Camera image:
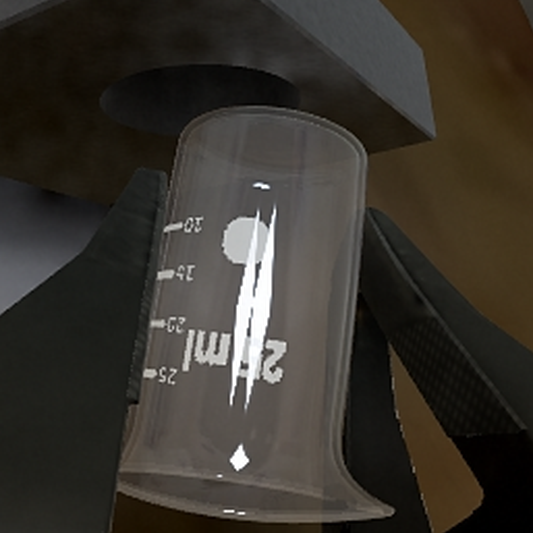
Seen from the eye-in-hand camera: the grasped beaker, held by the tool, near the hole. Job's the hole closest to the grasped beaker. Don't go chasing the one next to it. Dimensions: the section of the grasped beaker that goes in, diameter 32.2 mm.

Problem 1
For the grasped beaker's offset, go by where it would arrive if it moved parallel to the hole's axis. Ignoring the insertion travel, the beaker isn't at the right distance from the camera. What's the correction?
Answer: Bring it closer to the camera.
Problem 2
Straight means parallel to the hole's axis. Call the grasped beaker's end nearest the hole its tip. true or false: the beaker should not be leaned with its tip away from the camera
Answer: true
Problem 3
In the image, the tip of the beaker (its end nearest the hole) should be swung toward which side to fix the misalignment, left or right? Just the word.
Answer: left
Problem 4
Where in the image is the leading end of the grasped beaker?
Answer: [275, 139]
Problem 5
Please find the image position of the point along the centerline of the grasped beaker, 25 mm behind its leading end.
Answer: [255, 283]
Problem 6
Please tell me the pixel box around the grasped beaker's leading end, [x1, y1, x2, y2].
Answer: [187, 99, 364, 171]
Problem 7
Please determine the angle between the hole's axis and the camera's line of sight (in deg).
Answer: 69
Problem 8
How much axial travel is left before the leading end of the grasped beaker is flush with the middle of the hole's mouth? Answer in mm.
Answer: 5 mm
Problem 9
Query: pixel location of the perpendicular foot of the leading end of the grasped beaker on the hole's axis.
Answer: [201, 135]
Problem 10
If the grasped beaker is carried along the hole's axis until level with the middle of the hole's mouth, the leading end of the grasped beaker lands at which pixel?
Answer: [273, 111]
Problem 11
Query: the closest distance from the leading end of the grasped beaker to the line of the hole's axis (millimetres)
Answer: 13
